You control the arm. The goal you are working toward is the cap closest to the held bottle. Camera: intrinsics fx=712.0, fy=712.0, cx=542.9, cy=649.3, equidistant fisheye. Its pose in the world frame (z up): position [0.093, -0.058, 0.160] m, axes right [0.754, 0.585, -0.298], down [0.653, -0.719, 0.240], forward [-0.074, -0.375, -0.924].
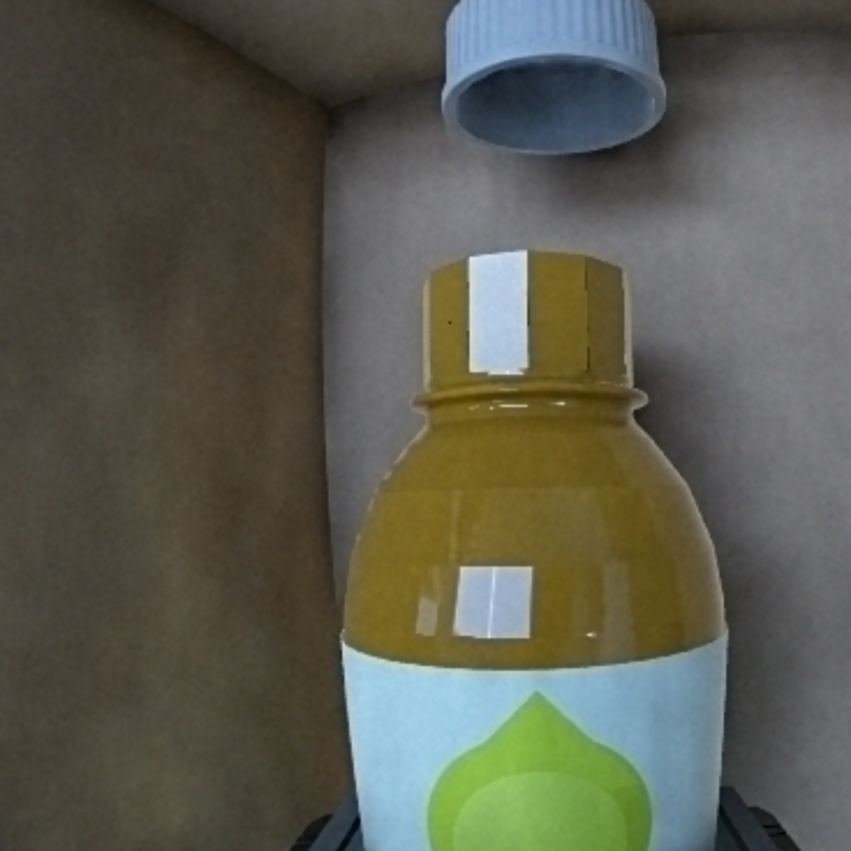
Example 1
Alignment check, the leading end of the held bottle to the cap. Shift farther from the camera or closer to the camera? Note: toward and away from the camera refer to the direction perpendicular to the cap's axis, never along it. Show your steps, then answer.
Leading end at (526, 282), cap at (554, 110)
Gap along the axis ≈ 36.6 mm
Pushed straight in, it lands at (520, 103)
Its miss has a component of 8.1 px closer to the camera
Scale that way ≈ 2.46 px/mm
Offset = 8.1 / 2.46 = 3.3 mm
Answer: farther

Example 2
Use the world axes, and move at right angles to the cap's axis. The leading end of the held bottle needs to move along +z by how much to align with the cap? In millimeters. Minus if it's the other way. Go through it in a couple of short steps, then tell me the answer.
Move right ≈ 6.1 mm, along [0.74, 0.61, -0.29]
Move farther from the camera ≈ 3.3 mm, along [-0.22, -0.18, -0.96]
z: 6.1 × -0.29 + 3.3 × -0.96 = -4.9 mm
Answer: -4.9

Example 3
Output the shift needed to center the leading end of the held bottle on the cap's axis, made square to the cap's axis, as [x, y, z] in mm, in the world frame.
[3.8, 3.2, -4.9]

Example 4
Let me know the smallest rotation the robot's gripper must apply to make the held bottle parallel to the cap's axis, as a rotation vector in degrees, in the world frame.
[1, 0, 0]

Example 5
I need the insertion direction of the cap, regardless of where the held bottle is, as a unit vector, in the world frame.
[-0.64, 0.77, 0.00]

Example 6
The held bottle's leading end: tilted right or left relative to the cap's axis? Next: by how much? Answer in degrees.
1° right

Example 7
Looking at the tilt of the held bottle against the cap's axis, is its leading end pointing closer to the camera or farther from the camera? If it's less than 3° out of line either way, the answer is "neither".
neither

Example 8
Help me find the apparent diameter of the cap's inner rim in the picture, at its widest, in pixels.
200

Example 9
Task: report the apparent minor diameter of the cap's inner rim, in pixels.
90

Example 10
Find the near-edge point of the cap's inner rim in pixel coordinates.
(554, 60)

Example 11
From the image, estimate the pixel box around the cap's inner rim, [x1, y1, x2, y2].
[454, 60, 653, 150]

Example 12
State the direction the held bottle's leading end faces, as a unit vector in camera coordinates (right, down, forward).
[-0.02, -0.97, -0.23]

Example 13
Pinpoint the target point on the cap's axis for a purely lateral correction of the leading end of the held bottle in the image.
(562, 285)

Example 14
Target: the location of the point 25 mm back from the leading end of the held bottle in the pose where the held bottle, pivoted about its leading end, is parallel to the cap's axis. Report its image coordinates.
(531, 422)
